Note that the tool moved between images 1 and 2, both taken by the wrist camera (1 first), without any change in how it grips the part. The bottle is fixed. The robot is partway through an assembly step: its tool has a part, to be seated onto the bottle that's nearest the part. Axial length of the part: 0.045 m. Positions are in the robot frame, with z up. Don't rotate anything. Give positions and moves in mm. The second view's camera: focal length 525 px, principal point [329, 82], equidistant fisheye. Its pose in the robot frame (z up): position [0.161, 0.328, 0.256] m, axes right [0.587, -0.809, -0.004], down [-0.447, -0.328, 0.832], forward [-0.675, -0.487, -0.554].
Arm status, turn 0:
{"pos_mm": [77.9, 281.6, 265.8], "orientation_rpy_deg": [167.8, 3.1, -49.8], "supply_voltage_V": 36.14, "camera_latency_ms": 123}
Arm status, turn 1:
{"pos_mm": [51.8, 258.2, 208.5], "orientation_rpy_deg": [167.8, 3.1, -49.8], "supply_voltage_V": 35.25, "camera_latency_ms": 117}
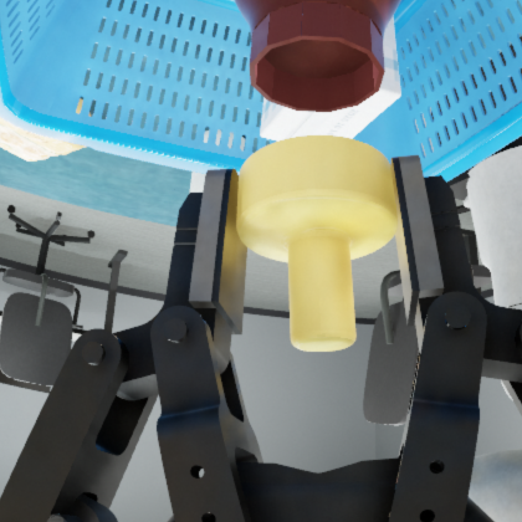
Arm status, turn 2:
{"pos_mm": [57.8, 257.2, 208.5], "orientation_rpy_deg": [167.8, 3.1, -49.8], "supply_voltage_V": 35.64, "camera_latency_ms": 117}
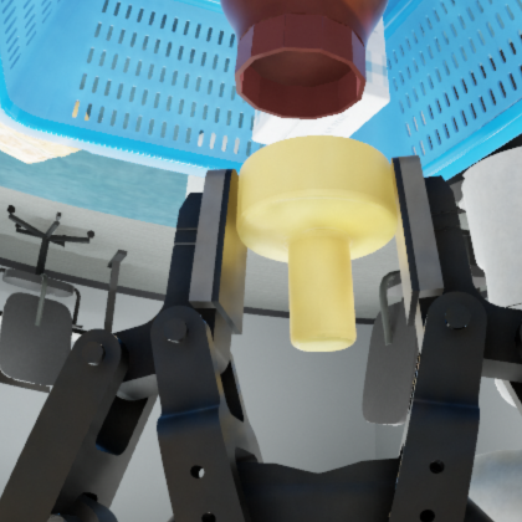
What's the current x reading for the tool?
57.8
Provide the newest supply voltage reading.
35.64 V
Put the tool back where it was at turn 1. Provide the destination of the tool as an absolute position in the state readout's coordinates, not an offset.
[51.8, 258.2, 208.5]
